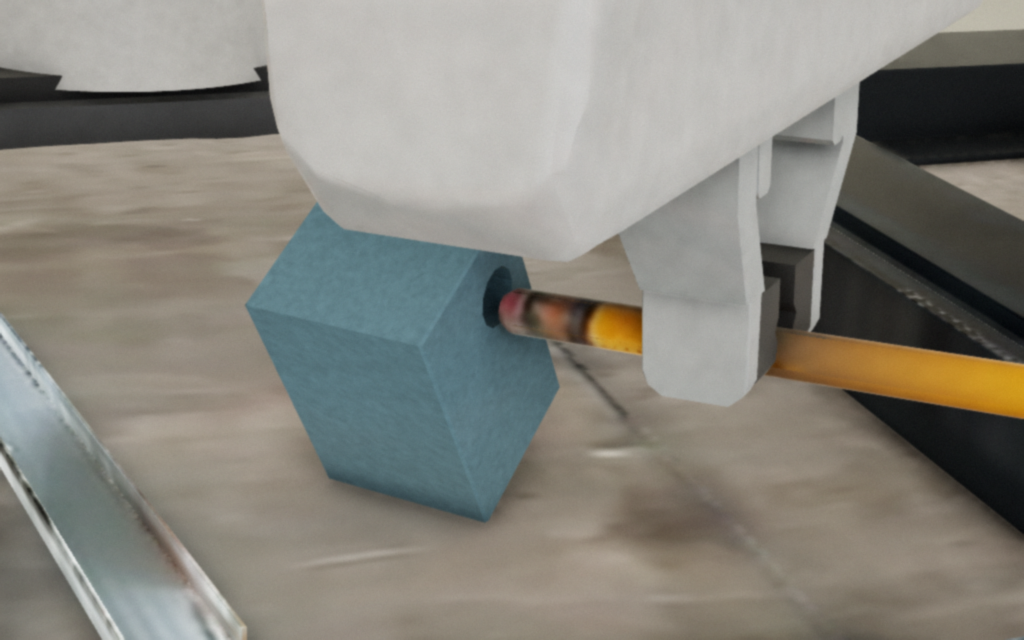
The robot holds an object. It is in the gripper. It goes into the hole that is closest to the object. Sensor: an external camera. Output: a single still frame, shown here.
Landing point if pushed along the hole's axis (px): (503, 308)
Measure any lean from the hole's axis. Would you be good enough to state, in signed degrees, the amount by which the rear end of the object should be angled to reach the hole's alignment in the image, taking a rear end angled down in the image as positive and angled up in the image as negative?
+3°
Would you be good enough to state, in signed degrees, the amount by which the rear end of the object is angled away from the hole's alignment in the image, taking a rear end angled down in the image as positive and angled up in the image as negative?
-3°
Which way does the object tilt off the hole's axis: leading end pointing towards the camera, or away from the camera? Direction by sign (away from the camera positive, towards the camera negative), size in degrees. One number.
2
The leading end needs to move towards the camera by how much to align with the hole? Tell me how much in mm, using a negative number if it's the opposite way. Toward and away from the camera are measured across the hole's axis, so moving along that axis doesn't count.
3.5
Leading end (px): (506, 309)
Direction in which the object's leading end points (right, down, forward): [-0.88, -0.14, 0.45]
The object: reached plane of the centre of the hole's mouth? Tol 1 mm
Yes
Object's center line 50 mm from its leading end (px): (773, 351)
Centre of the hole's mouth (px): (497, 297)
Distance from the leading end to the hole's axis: 4.0 mm
